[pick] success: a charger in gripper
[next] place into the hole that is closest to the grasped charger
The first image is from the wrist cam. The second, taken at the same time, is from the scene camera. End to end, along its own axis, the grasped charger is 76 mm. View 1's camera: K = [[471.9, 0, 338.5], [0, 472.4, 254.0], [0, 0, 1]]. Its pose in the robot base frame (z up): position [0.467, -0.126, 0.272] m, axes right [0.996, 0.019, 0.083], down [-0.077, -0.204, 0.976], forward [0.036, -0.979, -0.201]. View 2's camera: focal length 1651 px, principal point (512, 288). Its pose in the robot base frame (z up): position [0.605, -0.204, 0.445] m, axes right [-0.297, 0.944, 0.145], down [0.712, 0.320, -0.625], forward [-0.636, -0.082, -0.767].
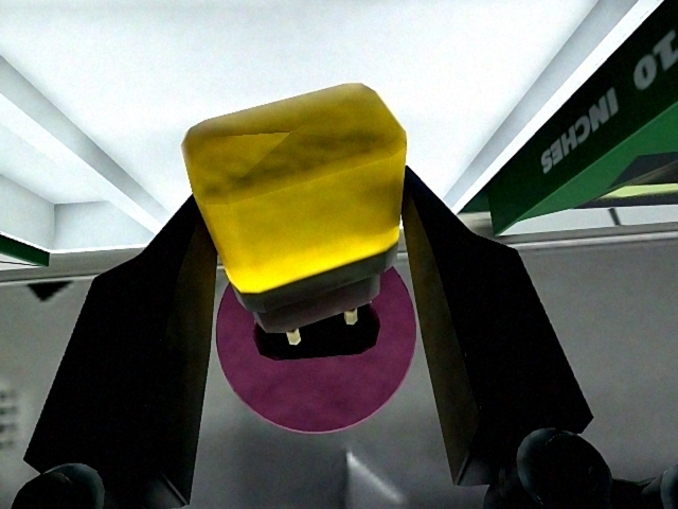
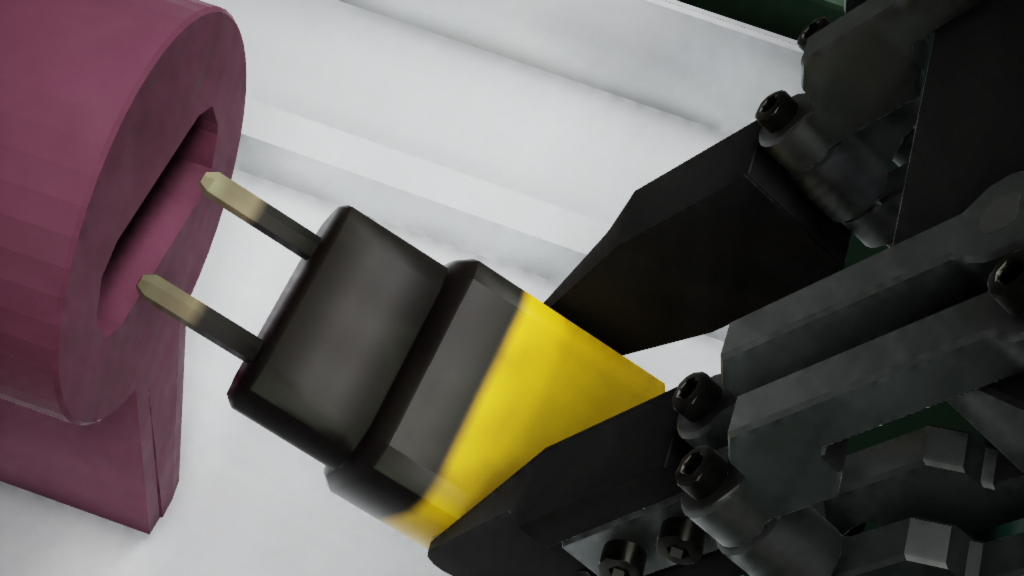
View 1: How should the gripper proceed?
Swing the charger's back end 4° to the right and 24° toward the bottom of the picture, pivoting on its leading end. Move the charger 2.2 mm to the left. Then push it straight in.
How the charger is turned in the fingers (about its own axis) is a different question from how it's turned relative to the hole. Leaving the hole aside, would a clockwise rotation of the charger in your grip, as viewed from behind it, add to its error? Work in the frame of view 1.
No
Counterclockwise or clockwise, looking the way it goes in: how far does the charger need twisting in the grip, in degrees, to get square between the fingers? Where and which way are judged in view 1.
clockwise, 16 degrees
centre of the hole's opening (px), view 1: (316, 327)
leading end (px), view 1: (323, 331)
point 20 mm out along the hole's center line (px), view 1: (314, 323)
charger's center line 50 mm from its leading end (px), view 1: (306, 225)
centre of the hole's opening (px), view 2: (160, 219)
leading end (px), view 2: (171, 228)
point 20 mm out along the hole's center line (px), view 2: (292, 264)
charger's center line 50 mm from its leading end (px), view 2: (461, 410)
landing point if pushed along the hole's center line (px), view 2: (154, 222)
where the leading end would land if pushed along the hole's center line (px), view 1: (323, 331)
